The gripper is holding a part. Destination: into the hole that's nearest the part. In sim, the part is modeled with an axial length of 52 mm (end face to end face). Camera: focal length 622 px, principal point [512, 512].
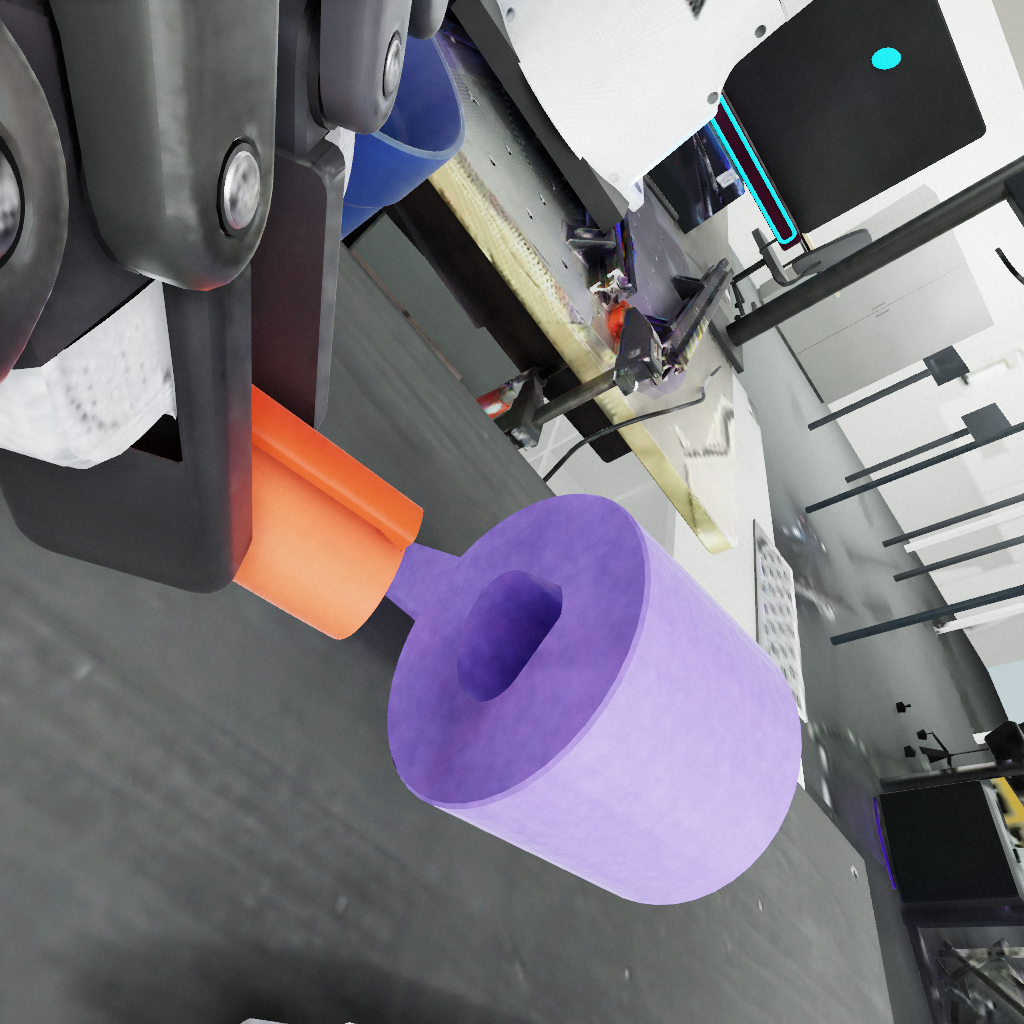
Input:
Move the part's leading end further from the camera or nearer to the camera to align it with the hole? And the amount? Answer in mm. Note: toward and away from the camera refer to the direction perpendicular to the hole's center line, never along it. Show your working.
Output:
Leading end at [375, 566], hole at [501, 628]
Gap along the axis ≈ 26.4 mm
Pushed straight in, it lands at [503, 656]
Its miss has a component of 17.1 px nearer to the camera
Scale that way ≈ 3.62 px/mm
Offset = 17.1 / 3.62 = 4.7 mm
Answer: Further, 4.7 mm

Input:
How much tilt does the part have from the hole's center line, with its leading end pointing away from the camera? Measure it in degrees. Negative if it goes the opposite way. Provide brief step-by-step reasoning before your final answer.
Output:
Leading end at [375, 566]
10 mm back along its center line: [313, 526]
If it were straight, that would be at [315, 524]
The difference has a component of 0.9 px further from the camera
At about 2.16 px/mm, that's 0.9 / 2.16 = 0.4 mm
Its back end leans asin(0.4 / 10) = 2° that way, so its leading end points nearer to the camera
Answer: -2

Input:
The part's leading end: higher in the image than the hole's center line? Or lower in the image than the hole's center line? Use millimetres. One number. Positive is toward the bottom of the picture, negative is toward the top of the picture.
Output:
3.4

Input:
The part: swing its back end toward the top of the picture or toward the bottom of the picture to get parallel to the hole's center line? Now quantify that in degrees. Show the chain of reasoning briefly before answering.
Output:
Leading end at [375, 566]
10 mm back along its center line: [313, 526]
If it were straight, that would be at [315, 524]
The difference has a component of 2.6 px toward the bottom of the picture
At about 7.9 px/mm, that's 2.6 / 7.9 = 0.3 mm
Its back end leans asin(0.3 / 10) = 2° that way, so its leading end points toward the top of the picture
Answer: Up, 2°

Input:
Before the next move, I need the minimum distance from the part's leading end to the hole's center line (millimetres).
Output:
5.8 mm
